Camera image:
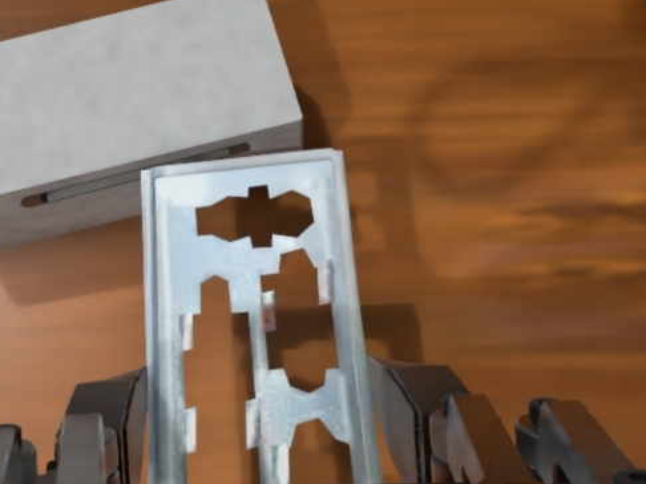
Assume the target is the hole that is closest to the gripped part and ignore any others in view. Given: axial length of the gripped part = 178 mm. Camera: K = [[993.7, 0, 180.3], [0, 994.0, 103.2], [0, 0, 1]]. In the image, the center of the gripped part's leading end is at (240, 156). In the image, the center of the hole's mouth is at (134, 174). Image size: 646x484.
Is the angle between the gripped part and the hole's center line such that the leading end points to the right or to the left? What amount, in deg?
Right, 10.1°

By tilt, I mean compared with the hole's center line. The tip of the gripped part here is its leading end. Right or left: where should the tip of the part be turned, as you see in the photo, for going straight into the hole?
left

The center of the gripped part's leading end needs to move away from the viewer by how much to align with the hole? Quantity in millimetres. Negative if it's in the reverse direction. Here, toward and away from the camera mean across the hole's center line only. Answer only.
19.3

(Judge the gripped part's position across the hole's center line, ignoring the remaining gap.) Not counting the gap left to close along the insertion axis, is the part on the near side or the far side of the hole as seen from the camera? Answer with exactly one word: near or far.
near

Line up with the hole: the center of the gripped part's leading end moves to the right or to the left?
Left

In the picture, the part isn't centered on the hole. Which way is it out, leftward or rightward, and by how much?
Rightward, 27.9 mm

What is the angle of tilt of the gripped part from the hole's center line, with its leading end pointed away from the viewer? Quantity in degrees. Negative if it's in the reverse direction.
1.6

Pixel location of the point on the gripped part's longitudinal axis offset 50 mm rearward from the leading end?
(255, 355)

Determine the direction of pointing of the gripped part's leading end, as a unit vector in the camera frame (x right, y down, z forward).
[-0.04, -0.88, 0.48]

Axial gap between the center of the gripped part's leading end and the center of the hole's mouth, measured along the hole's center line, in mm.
10.6 mm

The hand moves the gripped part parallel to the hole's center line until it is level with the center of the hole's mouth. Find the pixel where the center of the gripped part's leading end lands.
(230, 119)

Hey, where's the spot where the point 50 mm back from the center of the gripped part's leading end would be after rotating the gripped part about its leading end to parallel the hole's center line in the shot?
(294, 351)
